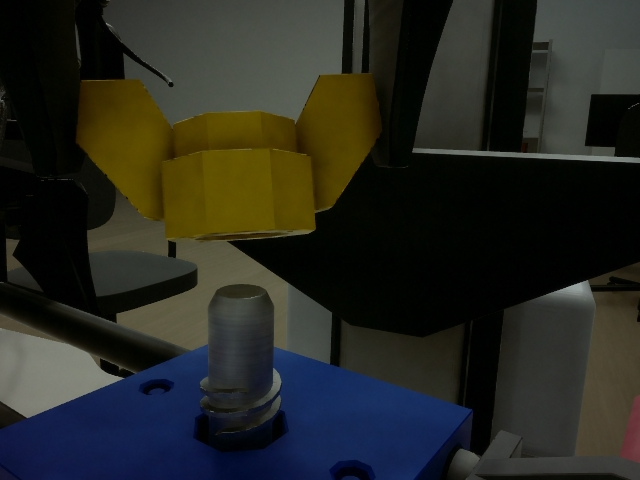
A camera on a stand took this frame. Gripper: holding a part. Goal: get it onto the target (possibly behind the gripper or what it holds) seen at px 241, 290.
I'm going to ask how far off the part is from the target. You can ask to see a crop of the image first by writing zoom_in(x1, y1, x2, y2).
zoom_in(90, 50, 430, 390)
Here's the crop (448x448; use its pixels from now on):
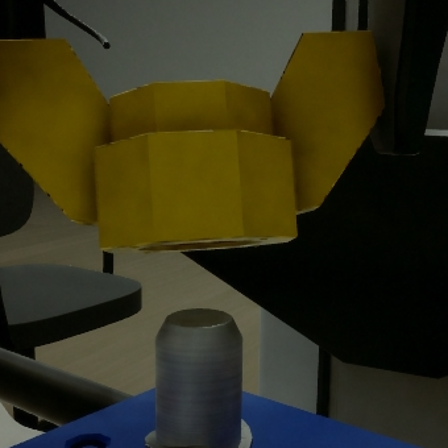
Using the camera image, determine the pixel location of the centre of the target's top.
(199, 317)
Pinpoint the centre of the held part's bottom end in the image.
(201, 247)
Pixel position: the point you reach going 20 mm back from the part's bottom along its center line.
(193, 139)
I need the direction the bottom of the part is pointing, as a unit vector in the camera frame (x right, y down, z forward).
[0.07, 1.00, -0.04]
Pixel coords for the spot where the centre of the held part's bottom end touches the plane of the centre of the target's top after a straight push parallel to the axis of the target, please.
(200, 312)
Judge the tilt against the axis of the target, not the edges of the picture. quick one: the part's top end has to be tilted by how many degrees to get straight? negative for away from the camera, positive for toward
+14°
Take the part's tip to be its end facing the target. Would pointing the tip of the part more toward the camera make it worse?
Yes
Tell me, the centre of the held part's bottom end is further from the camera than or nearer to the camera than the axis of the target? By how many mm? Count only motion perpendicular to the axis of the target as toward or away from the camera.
2.9 mm further
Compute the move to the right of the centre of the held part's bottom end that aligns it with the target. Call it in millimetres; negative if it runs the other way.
-0.2
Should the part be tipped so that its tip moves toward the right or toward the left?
Its tip should move toward the left.
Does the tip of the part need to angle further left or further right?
Further left
